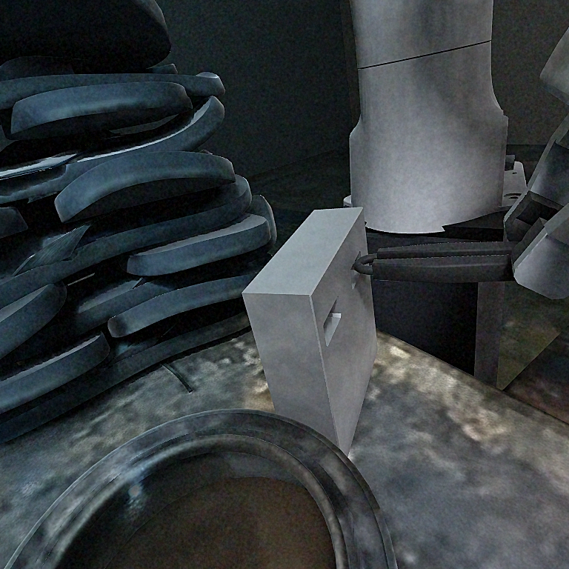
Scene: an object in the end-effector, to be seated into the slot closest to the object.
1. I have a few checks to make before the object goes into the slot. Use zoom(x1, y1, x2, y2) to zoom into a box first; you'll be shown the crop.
zoom(240, 150, 490, 400)
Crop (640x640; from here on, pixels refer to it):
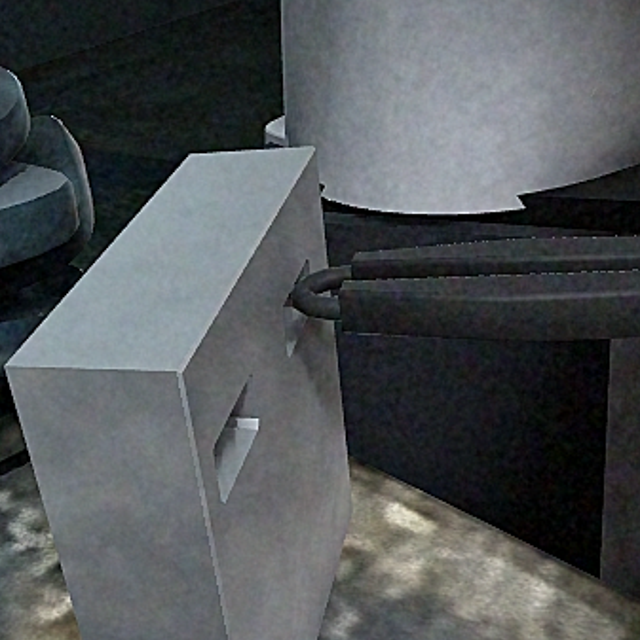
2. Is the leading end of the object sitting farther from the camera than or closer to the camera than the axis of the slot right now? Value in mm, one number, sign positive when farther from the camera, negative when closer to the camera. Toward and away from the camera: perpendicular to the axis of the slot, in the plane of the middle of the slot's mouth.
-9.9
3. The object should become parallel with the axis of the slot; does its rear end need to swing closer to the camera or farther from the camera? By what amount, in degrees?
farther, 1°
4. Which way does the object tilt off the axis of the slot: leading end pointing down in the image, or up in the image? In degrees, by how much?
down, 1°
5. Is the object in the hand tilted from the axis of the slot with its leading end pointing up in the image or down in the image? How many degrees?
down, 1°
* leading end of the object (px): (290, 293)
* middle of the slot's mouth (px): (298, 306)
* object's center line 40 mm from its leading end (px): (545, 287)
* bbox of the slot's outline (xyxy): [281, 255, 313, 361]
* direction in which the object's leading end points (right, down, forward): [-0.91, 0.00, 0.42]
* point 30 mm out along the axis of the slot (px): (474, 307)
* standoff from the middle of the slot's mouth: 1.1 mm
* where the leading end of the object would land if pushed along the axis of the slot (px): (284, 293)
